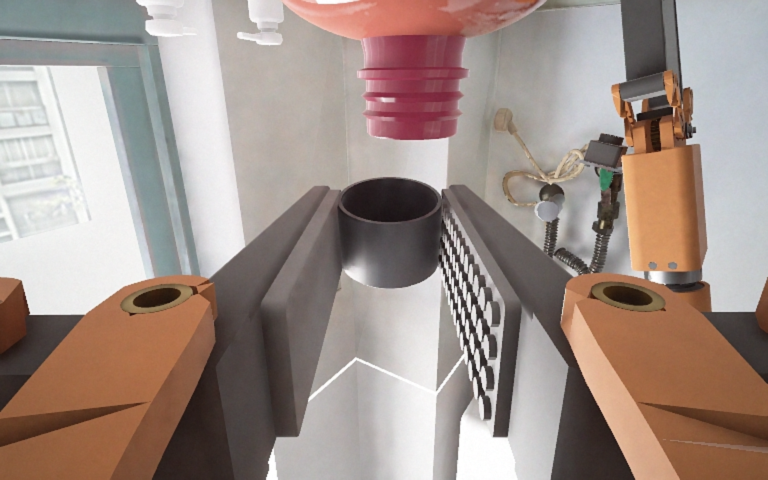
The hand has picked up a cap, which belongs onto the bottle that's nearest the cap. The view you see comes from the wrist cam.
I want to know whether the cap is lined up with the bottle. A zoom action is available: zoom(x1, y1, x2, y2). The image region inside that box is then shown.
zoom(260, 100, 510, 350)
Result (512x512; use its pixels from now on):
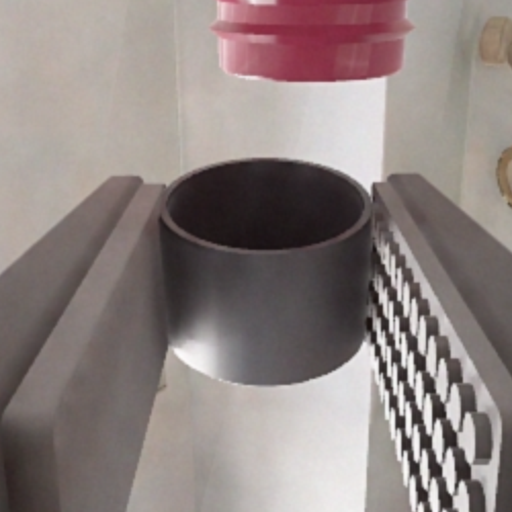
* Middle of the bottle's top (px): (311, 69)
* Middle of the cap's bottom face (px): (265, 200)
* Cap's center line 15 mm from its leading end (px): (265, 306)
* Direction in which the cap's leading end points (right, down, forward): [0.00, -0.85, -0.53]
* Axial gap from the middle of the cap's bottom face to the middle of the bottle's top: 14.4 mm
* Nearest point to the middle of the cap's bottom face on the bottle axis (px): (309, 186)
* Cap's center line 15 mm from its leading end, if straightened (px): (265, 316)
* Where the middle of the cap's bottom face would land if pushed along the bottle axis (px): (265, 77)
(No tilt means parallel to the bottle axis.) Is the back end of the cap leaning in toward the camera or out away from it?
away
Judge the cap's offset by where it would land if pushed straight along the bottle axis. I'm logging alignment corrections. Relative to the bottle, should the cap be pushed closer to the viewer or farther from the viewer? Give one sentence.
It should be pushed farther from the viewer.
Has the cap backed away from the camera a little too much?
No
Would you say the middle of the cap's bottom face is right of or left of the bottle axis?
Left
